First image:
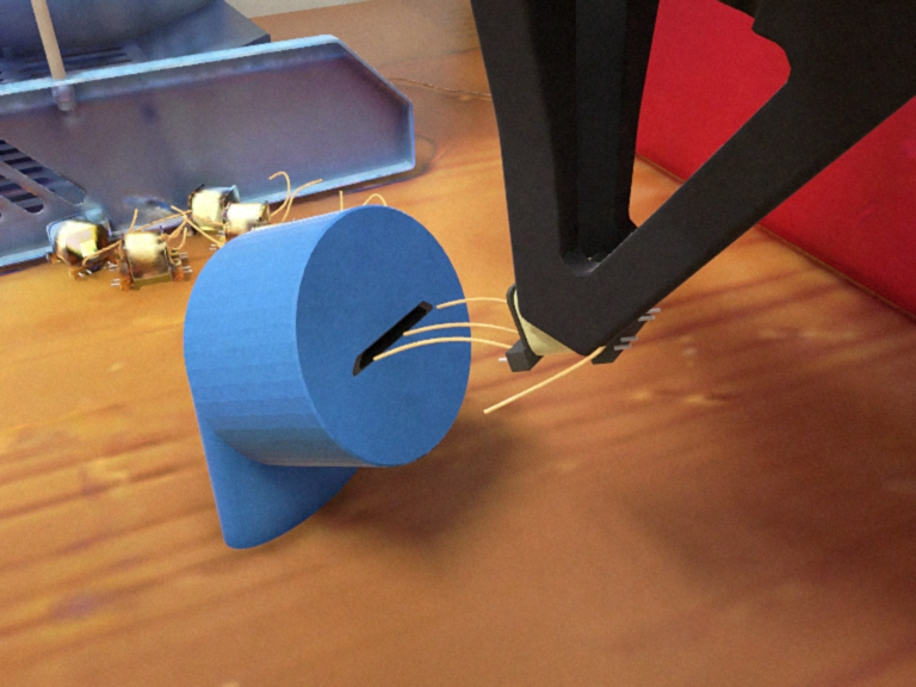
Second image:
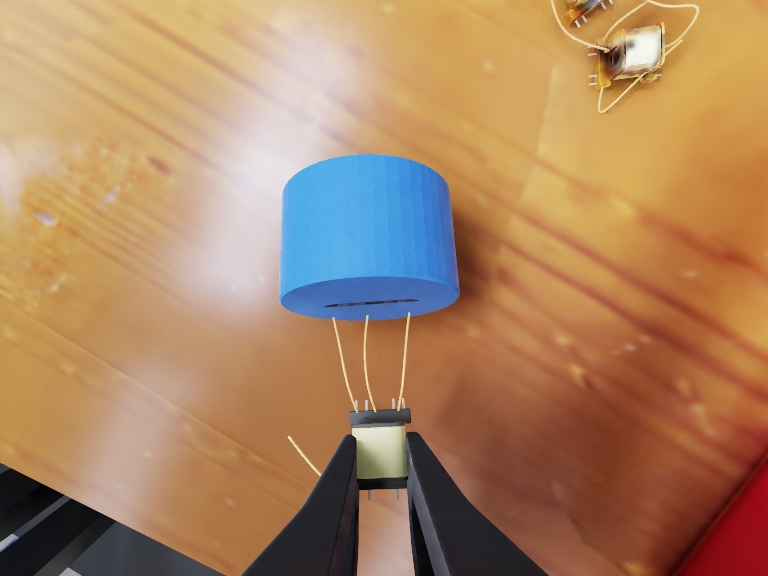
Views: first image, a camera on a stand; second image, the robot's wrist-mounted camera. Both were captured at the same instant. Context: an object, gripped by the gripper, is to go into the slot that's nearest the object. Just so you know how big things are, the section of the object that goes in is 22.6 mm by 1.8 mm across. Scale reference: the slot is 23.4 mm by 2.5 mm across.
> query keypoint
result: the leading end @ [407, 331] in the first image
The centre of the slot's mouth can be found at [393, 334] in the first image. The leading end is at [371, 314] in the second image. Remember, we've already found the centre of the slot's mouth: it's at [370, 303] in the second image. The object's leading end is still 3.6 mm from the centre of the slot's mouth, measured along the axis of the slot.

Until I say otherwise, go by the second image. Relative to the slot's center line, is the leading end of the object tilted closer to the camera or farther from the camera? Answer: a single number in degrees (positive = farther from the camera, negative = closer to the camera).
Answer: 1
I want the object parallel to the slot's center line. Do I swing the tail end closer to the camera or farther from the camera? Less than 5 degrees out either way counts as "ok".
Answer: ok
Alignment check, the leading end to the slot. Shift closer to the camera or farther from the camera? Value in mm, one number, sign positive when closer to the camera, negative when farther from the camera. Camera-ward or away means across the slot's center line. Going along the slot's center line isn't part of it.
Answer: 0
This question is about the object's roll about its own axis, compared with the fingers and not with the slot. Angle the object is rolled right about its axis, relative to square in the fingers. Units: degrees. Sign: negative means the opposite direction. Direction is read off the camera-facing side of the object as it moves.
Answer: -6
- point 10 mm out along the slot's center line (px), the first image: [432, 330]
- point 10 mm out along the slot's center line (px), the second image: [371, 337]
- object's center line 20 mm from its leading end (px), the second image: [373, 386]
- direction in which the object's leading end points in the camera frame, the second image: [-0.05, -0.95, 0.30]
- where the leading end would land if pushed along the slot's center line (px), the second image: [370, 302]
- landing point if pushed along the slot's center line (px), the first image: [393, 333]
